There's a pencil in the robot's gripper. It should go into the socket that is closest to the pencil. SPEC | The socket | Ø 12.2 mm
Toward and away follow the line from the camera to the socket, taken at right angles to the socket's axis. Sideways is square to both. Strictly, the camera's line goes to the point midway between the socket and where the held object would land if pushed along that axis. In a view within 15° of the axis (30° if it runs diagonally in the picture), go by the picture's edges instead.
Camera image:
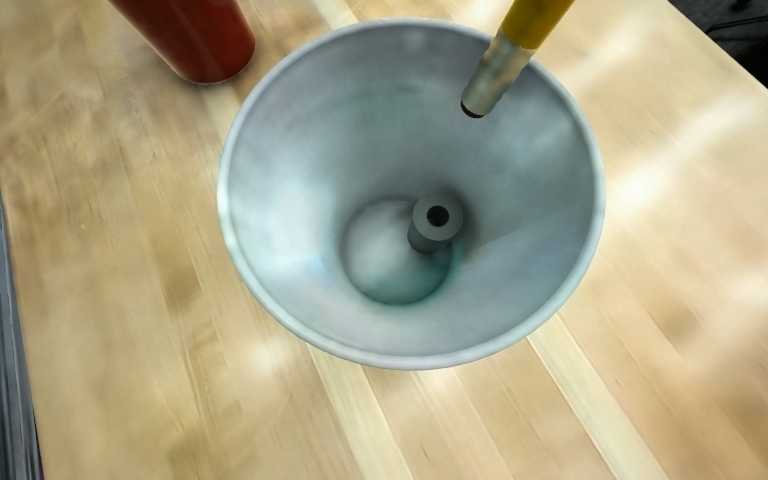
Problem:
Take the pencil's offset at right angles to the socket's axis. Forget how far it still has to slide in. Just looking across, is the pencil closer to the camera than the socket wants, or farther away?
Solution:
closer
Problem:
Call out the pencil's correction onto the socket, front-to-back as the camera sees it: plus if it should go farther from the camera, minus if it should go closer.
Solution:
+7.0 mm
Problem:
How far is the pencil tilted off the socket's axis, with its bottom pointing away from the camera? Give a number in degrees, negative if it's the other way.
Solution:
-9.1
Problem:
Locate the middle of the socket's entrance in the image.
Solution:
(437, 216)
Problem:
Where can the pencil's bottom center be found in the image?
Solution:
(472, 108)
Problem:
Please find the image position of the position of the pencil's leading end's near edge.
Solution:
(467, 118)
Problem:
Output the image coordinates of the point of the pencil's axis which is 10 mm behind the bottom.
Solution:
(502, 63)
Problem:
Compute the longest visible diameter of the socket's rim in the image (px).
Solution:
23
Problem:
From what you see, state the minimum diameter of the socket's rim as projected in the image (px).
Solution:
21
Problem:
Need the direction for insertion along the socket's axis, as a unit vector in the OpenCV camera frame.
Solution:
[0.03, 0.23, 0.97]
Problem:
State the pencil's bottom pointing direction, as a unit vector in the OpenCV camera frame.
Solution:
[-0.18, 0.29, 0.94]
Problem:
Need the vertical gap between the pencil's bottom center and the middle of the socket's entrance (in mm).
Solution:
81.8
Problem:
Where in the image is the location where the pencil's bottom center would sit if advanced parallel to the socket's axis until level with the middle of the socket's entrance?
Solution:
(423, 222)
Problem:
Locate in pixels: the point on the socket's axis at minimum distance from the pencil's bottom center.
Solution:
(507, 93)
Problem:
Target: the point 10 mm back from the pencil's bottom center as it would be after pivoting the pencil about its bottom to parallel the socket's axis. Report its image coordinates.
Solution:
(490, 65)
